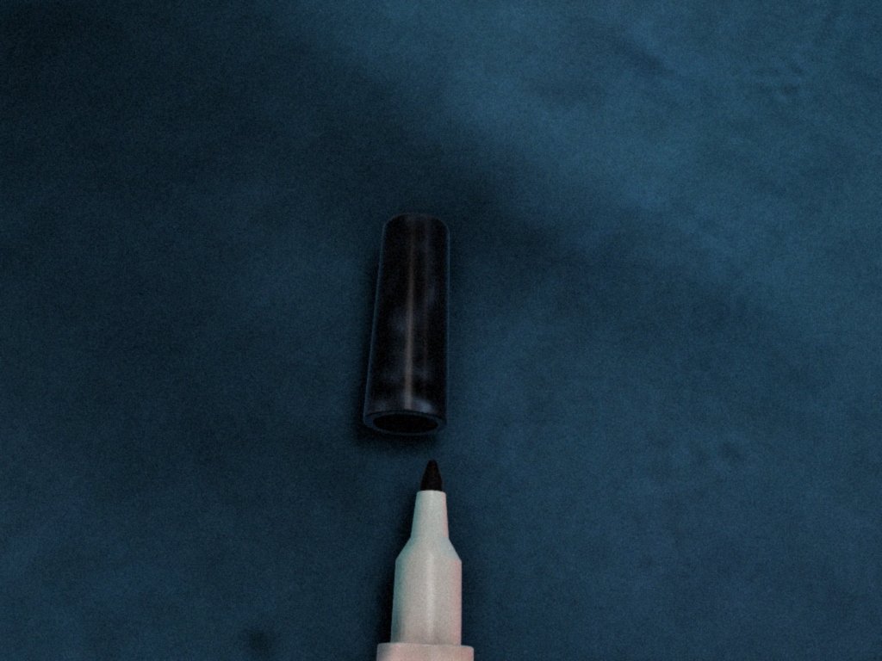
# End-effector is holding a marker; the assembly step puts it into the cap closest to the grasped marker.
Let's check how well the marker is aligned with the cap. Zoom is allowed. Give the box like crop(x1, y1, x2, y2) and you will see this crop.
crop(330, 390, 580, 640)
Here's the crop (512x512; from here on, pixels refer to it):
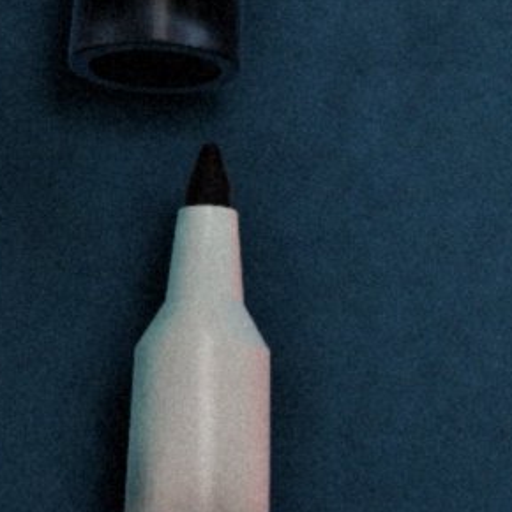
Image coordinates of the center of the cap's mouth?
(154, 69)
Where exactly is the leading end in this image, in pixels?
(210, 145)
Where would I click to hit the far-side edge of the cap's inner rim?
(154, 88)
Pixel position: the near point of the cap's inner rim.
(154, 49)
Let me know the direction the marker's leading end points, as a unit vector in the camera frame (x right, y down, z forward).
[0.03, -0.92, 0.39]
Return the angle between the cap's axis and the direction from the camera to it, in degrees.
73
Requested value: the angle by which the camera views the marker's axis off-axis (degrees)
75
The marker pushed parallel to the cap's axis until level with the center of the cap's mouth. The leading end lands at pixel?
(213, 59)
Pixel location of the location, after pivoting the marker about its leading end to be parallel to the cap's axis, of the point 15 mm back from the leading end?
(203, 315)
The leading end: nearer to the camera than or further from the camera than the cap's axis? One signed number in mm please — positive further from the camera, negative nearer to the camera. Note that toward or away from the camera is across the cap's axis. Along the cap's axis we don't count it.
-4.0
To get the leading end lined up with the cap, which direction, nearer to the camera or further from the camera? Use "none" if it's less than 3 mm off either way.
further
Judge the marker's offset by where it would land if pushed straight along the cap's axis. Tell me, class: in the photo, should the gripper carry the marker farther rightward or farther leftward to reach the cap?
It should carry it farther leftward.
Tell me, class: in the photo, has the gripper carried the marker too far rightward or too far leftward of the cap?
It has carried it too far rightward.
